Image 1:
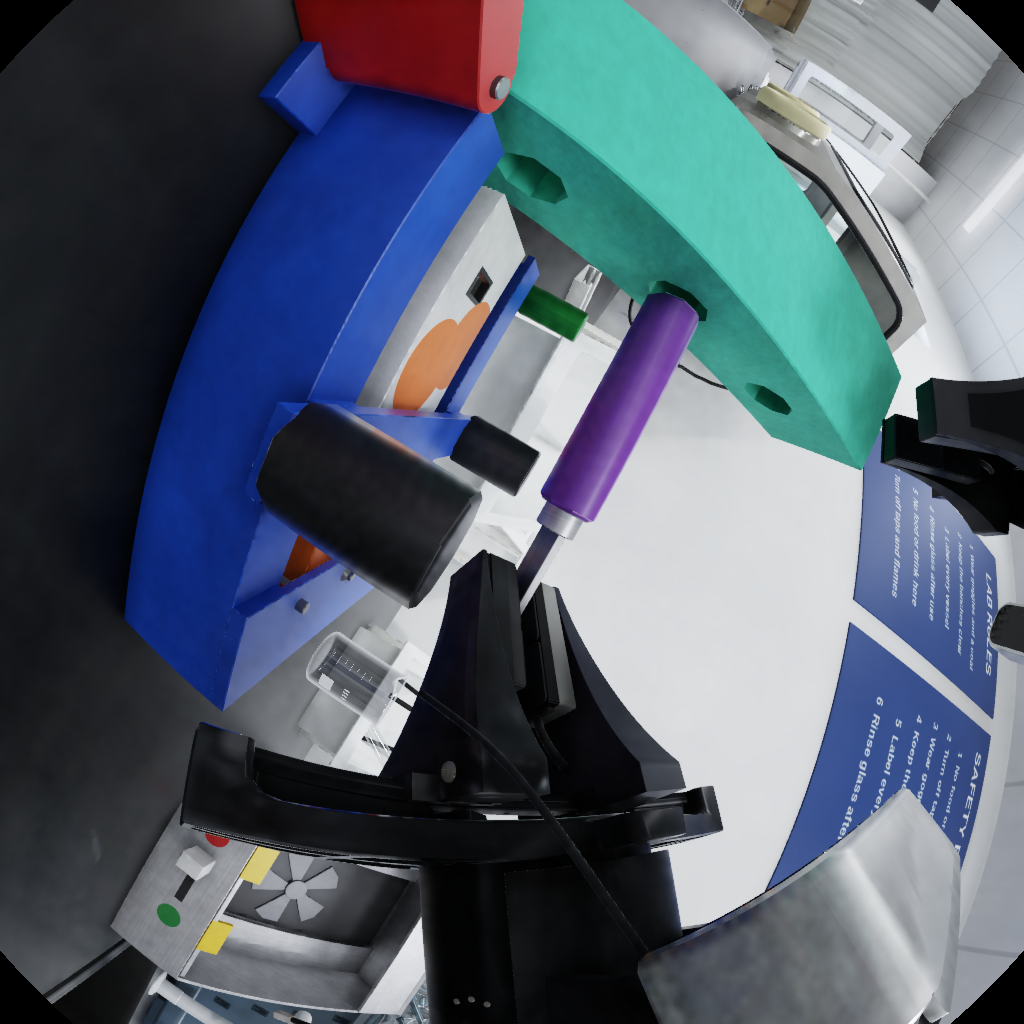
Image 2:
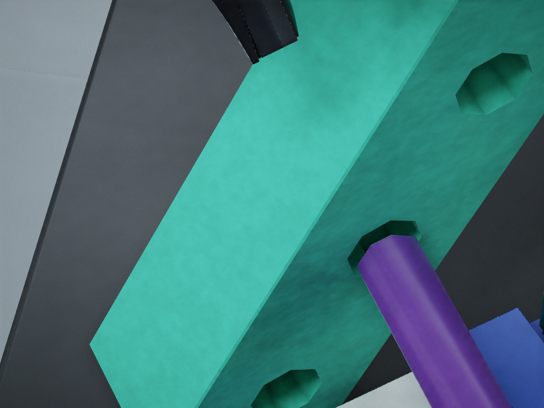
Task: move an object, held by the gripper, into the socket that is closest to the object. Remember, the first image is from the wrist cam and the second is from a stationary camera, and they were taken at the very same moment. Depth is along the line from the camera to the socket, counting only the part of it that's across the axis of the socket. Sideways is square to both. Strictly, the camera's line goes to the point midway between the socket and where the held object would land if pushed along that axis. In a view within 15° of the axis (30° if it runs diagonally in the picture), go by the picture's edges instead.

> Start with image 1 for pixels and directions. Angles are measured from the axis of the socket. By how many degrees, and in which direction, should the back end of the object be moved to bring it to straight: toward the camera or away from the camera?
3°, away from the camera
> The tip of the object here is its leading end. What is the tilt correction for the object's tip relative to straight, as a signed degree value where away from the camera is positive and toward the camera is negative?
-3°
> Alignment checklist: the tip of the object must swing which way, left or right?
right
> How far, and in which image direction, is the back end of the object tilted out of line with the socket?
2° to the right
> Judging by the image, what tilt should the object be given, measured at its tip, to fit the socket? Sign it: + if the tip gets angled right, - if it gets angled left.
2°
